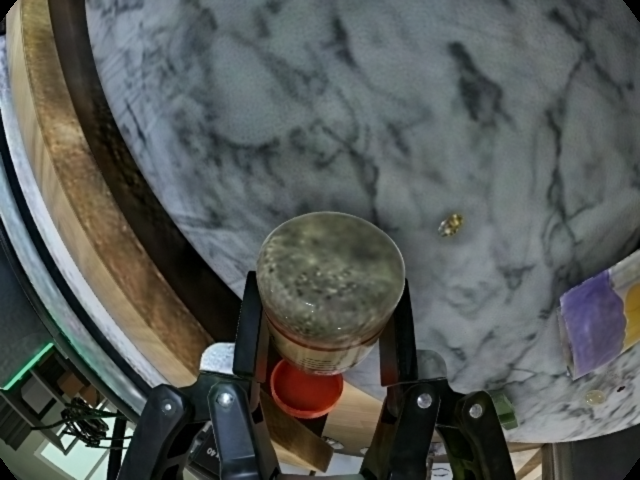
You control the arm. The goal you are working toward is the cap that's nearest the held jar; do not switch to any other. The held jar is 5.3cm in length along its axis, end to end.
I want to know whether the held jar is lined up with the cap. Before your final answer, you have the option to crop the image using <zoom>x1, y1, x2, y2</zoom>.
<zoom>180, 160, 500, 480</zoom>
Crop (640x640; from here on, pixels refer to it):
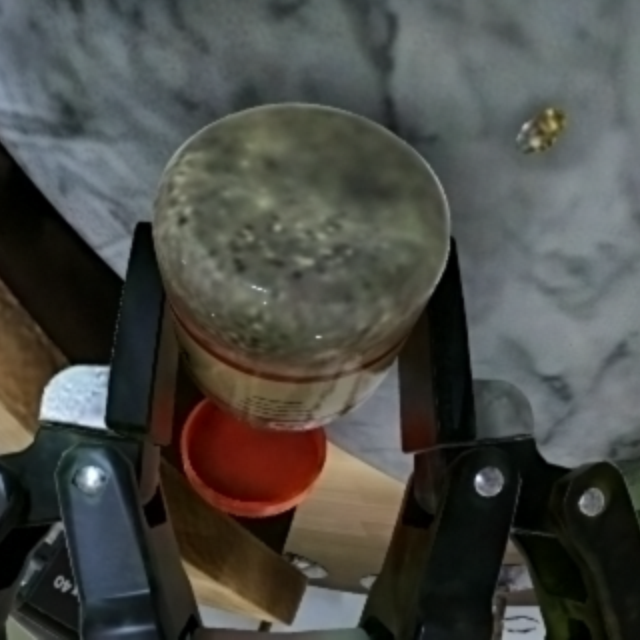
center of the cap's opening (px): [254, 441]
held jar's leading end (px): [283, 348]
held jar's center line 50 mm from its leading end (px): [306, 199]
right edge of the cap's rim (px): [322, 446]
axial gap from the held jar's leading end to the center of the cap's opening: 50.8 mm
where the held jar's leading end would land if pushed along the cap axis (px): [271, 449]

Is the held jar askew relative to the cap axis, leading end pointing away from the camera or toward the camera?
away

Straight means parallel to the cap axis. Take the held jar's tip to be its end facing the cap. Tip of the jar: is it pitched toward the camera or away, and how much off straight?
Away, 12°

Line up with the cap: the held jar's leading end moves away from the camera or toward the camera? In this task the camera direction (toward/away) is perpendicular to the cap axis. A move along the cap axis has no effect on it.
away

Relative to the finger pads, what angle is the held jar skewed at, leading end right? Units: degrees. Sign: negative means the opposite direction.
-1
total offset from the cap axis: 5.7 mm
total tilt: 12°
